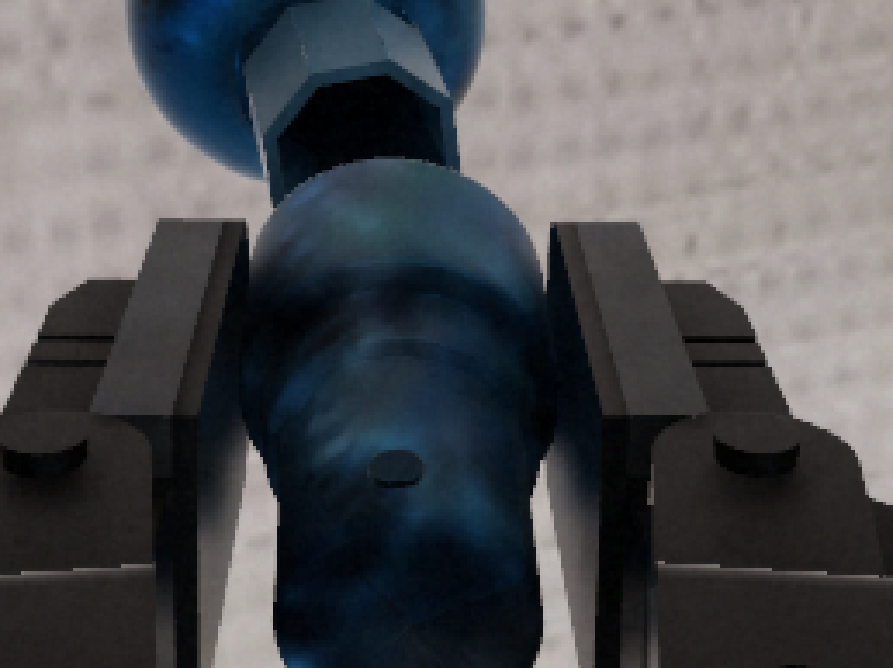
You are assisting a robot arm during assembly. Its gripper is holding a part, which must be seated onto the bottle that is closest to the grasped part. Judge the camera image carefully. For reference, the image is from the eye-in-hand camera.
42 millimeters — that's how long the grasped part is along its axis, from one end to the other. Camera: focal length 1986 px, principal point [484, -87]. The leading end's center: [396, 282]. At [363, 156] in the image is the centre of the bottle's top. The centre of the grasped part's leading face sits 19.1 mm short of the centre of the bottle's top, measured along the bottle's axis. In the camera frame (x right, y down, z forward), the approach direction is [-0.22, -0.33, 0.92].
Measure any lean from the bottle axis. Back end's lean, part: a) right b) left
b
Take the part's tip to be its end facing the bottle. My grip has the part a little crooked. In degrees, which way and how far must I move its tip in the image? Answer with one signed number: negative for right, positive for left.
11°
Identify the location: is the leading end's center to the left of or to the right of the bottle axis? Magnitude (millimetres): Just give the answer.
1.1 mm left
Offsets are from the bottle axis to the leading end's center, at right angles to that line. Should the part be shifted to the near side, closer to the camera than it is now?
Yes
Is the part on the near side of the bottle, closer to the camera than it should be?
No
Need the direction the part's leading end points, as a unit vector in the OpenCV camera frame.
[-0.03, -0.35, 0.94]
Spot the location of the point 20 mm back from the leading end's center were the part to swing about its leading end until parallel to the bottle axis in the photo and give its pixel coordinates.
[445, 417]
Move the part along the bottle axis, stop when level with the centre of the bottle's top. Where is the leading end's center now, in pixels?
[359, 179]
